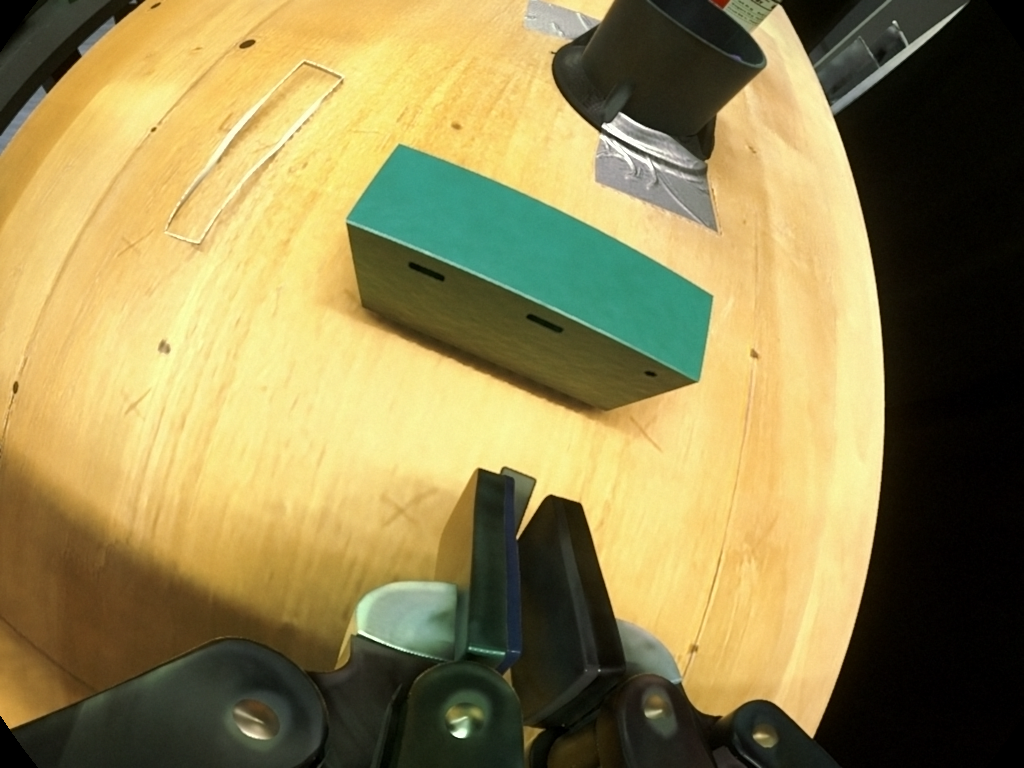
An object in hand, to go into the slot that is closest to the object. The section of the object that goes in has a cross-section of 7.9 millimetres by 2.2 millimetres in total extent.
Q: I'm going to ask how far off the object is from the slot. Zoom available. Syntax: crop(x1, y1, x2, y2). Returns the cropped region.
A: crop(420, 290, 670, 540)
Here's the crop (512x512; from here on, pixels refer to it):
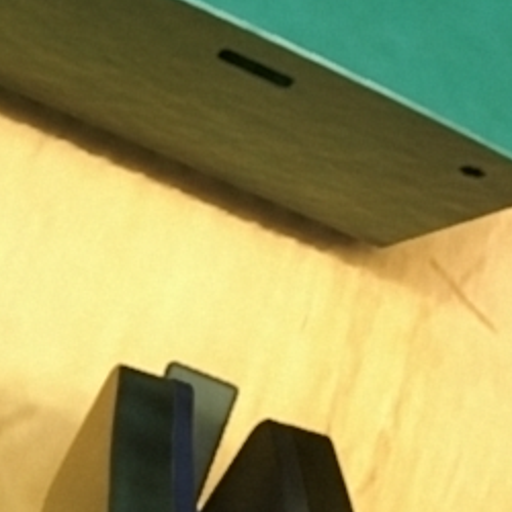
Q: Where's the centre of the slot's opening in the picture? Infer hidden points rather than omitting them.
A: (255, 68)
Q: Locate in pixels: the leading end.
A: (205, 372)
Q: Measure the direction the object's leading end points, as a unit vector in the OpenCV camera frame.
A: [0.34, -0.89, 0.29]
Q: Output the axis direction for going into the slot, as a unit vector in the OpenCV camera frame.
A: [0.33, -0.90, 0.28]
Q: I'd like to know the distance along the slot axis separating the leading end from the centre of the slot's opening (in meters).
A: 0.035 m
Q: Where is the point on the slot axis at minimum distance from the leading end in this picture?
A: (152, 355)
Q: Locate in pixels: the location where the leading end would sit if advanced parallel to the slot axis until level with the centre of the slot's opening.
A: (306, 77)
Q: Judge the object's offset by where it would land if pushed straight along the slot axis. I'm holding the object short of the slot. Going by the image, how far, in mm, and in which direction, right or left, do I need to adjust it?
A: 6 mm, left
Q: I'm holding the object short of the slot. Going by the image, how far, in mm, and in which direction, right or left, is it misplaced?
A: 6 mm, right
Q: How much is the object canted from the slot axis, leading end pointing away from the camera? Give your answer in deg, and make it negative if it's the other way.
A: 1
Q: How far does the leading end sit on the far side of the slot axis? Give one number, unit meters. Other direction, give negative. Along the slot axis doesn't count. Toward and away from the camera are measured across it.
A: -0.002
